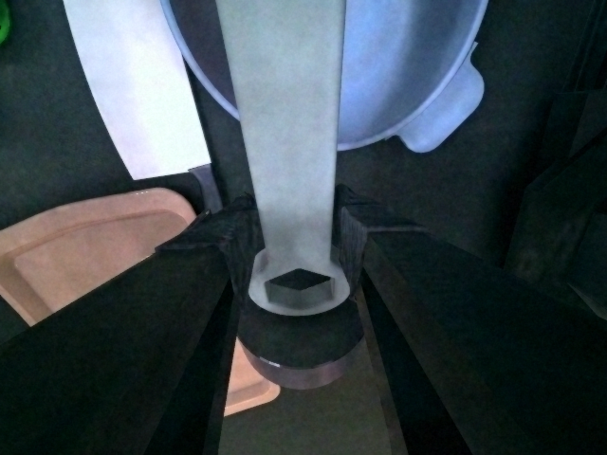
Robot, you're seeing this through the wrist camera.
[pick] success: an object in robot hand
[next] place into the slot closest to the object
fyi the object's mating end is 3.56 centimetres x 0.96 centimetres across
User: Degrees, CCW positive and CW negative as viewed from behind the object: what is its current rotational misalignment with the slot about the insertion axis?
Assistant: -2°

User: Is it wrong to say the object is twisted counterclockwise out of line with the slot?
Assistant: Yes

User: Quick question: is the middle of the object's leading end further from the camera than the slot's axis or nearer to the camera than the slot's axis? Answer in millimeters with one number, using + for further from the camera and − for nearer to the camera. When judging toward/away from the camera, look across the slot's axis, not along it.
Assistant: -8

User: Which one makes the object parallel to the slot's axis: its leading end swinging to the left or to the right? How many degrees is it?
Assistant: 0 deg

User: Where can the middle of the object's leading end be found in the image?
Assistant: x=301, y=305

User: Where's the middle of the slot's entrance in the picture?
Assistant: x=300, y=292

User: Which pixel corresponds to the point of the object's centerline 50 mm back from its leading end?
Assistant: x=296, y=220

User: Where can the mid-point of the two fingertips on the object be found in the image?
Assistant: x=295, y=200

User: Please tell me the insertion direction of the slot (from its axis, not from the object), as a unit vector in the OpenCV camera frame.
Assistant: [0.02, 0.70, 0.71]

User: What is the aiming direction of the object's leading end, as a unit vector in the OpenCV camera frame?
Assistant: [0.03, 0.70, 0.71]

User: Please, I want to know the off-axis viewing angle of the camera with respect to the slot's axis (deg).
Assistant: 31 deg

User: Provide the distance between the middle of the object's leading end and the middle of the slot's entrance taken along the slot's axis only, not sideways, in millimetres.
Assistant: 3 mm

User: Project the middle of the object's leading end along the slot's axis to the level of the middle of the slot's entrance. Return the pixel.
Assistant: x=302, y=310

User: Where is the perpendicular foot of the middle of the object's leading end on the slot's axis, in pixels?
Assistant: x=300, y=288
